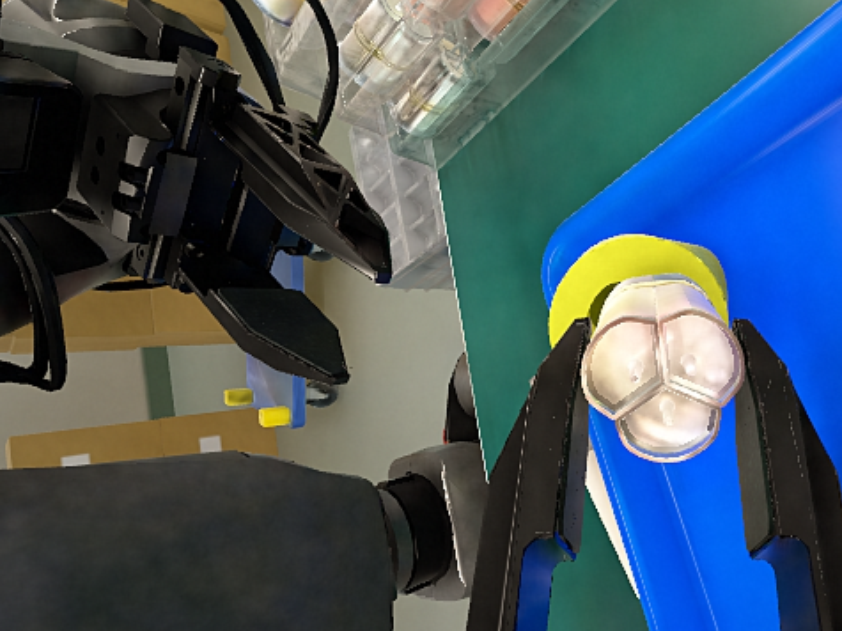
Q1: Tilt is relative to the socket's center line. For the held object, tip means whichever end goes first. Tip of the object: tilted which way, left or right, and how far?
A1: 4° to the right

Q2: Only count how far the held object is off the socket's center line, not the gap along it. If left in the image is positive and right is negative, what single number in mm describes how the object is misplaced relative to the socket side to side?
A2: -4.9 mm

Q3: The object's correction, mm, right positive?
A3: -4.9 mm

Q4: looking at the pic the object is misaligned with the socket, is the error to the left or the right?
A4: to the right

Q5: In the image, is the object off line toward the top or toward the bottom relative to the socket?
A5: Toward the top

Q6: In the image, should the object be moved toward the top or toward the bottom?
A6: Bottom
